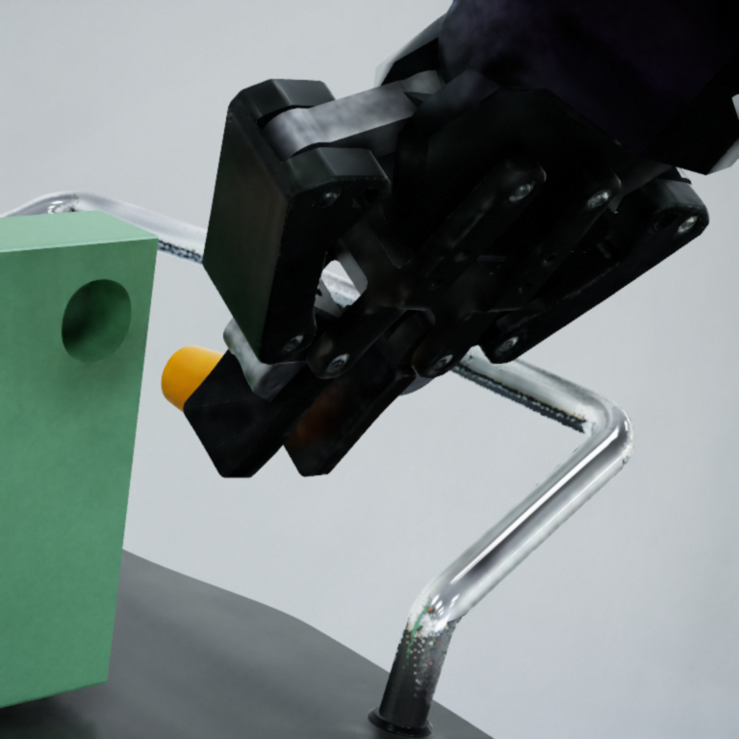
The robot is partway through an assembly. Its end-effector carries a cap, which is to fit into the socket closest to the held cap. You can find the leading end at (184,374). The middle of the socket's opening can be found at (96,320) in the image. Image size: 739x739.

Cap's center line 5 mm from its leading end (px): (198,381)
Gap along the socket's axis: 29.5 mm
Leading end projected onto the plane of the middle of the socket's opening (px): (107,337)
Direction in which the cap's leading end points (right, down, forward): [-0.69, -0.32, 0.65]
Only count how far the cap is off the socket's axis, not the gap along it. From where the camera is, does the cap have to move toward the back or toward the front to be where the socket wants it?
front
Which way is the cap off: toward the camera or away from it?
Away from the camera, 5.5 mm.
